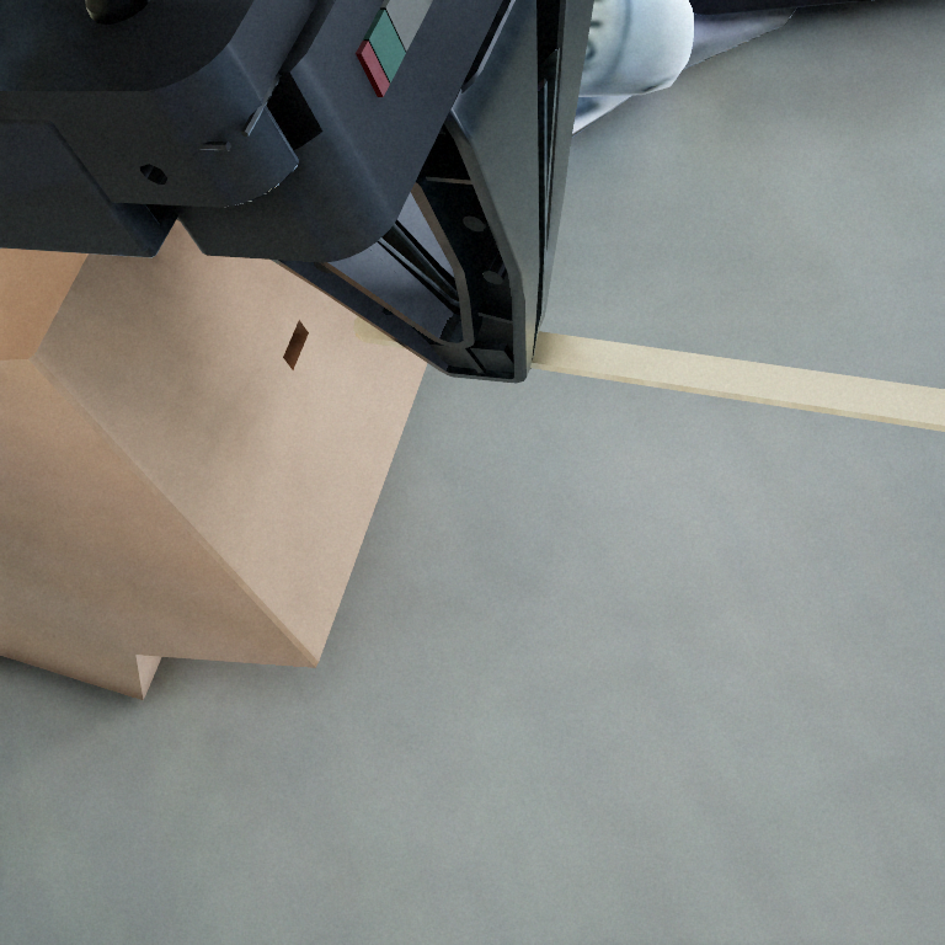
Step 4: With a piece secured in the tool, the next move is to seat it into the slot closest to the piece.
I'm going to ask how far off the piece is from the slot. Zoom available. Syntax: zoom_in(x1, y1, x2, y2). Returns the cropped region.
zoom_in(230, 230, 400, 400)
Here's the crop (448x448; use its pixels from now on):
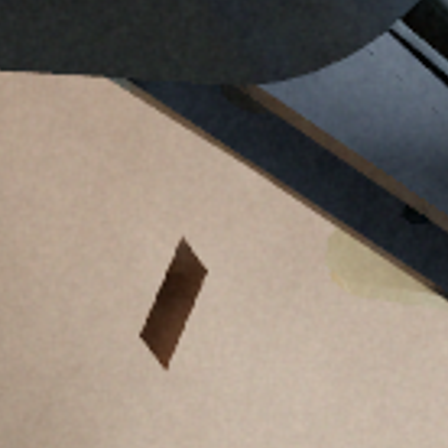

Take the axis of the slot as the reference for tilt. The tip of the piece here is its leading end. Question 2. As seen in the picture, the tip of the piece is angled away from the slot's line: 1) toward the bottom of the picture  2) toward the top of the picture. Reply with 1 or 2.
2

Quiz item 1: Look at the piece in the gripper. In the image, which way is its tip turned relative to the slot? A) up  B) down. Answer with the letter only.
A

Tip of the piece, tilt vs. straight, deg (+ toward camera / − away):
4°

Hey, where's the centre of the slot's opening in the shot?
(174, 303)

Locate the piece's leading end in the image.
(331, 244)

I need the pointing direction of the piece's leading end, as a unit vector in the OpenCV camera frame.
[-0.91, -0.17, 0.38]

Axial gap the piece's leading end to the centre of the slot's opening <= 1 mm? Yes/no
No

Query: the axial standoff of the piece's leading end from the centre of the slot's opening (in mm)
11.1 mm

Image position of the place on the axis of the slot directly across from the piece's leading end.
(332, 296)
